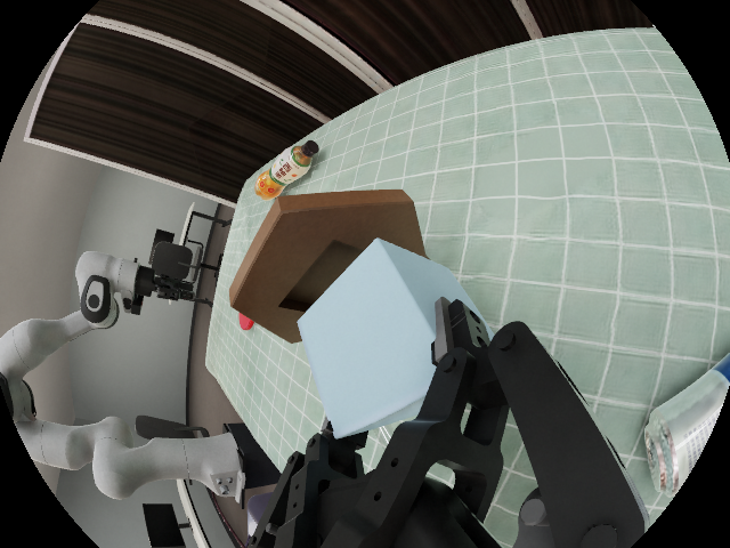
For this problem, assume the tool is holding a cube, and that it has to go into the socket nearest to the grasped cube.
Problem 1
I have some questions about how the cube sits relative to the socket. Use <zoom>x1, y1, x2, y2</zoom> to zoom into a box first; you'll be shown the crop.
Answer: <zoom>150, 90, 570, 510</zoom>
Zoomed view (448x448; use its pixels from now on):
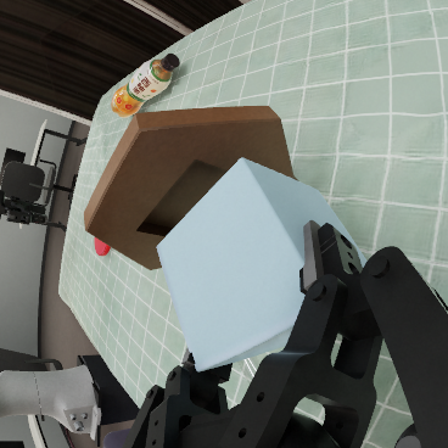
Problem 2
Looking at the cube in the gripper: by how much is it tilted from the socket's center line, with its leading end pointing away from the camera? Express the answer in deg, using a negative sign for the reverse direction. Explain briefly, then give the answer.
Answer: If it were straight, the cube would be seen about 58° from end-on
It's seen about 60° from end-on
Its back end leans 60 - 58 = 2° away from the camera, so its leading end points towards the camera
Answer: -2
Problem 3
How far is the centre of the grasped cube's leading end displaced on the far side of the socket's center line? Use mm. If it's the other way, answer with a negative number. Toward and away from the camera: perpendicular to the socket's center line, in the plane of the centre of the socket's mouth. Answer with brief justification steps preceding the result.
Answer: Leading end at (240, 218), socket at (202, 209)
Gap along the axis ≈ 36.2 mm
Pushed straight in, it lands at (217, 174)
Its miss has a component of 25.3 px towards the camera
Scale that way ≈ 0.95 px/mm
Offset = 25.3 / 0.95 = 26.6 mm
Answer: -26.6
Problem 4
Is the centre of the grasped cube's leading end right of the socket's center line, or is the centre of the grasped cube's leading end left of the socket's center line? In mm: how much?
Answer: right, 18.4 mm
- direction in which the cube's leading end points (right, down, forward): [-0.36, -0.73, 0.58]
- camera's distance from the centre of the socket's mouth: 19.6 cm
